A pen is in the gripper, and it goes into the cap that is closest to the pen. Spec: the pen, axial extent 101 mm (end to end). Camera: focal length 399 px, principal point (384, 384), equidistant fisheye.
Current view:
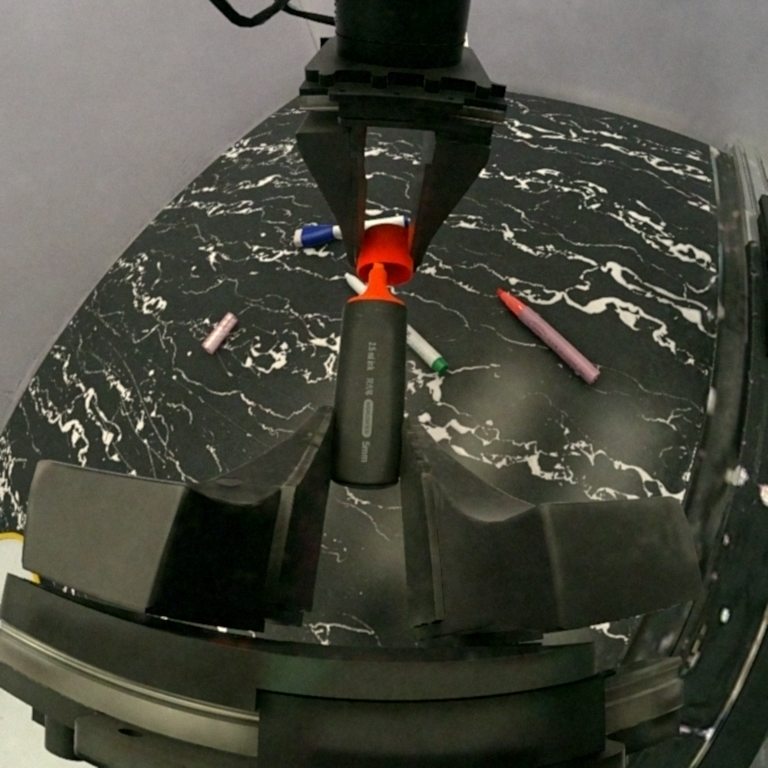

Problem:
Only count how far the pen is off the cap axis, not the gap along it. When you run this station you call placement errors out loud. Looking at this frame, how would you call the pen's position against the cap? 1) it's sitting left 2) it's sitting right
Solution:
1
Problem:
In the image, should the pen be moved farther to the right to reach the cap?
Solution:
Yes
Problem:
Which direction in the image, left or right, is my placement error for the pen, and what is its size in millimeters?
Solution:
Left, 3.1 mm
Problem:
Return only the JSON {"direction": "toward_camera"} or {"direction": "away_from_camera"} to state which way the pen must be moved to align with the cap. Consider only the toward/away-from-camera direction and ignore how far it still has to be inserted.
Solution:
{"direction": "away_from_camera"}
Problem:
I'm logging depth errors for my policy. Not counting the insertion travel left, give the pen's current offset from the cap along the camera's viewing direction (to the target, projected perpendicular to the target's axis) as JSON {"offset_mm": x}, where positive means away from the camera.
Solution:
{"offset_mm": -10.1}
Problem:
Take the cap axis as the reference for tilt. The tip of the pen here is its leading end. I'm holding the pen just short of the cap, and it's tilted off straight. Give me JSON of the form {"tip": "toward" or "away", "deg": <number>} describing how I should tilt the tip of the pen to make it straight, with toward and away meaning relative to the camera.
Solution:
{"tip": "away", "deg": 5}
